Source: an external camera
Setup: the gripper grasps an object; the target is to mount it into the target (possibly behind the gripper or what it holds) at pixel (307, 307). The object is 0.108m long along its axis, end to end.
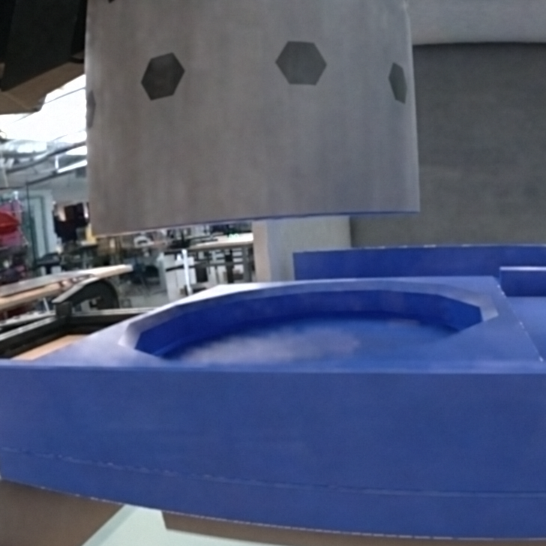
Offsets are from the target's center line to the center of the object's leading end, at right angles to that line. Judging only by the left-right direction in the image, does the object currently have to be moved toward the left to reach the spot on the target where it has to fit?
No

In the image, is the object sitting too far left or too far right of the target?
Left

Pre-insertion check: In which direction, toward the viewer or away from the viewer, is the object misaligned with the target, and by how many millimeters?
Away from the viewer, 2 mm

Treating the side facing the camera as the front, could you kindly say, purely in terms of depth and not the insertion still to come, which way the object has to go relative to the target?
Toward the front

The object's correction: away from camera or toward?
Toward the camera.
